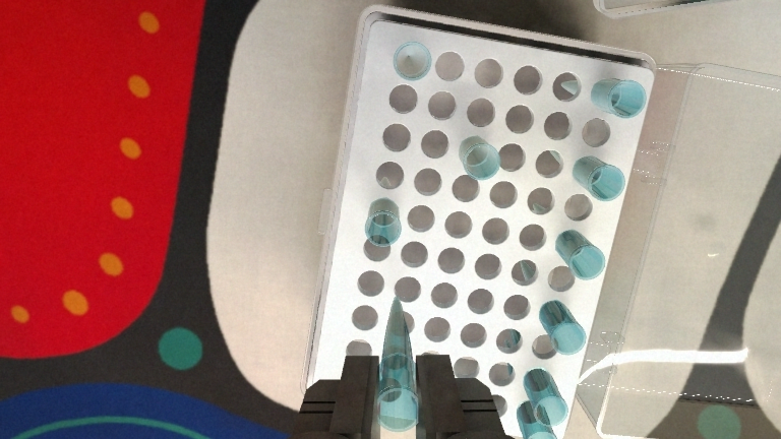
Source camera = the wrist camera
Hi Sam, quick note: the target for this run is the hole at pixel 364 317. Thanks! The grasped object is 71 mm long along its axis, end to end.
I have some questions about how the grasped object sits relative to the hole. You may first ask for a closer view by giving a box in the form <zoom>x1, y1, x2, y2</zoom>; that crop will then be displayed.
<zoom>300, 220, 460, 380</zoom>
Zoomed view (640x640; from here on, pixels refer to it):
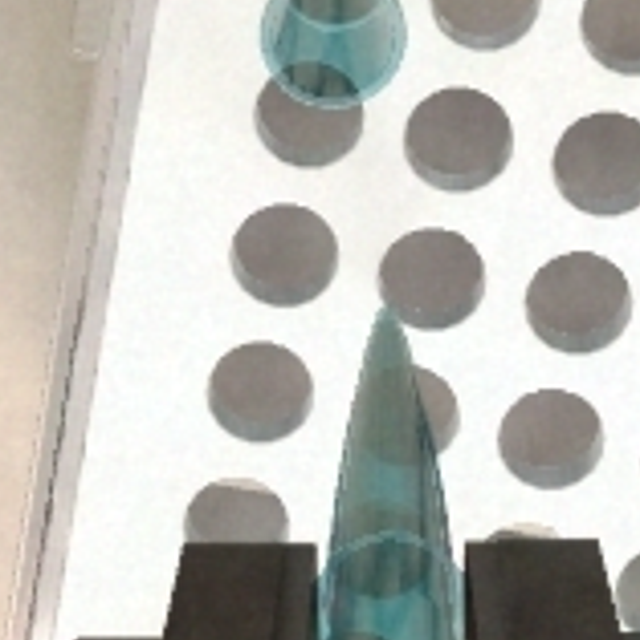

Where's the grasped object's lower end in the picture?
[387, 315]

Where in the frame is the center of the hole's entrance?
[260, 392]

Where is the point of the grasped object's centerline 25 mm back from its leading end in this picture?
[389, 434]

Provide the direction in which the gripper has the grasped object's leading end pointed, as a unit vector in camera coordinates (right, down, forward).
[0.00, -0.20, 0.98]

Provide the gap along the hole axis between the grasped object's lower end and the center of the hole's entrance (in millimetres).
1.8

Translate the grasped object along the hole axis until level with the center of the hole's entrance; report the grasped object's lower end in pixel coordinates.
[387, 306]

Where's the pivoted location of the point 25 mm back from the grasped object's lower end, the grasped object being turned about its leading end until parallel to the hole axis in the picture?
[392, 450]

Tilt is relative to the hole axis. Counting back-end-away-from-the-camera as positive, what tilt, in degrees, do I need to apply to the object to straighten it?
3 degrees

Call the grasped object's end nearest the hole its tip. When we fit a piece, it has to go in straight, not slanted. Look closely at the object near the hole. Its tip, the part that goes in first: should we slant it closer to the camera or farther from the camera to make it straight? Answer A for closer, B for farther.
A

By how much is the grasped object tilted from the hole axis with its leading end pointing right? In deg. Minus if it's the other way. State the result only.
0

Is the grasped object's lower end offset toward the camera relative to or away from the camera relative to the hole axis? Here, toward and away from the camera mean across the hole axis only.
Toward
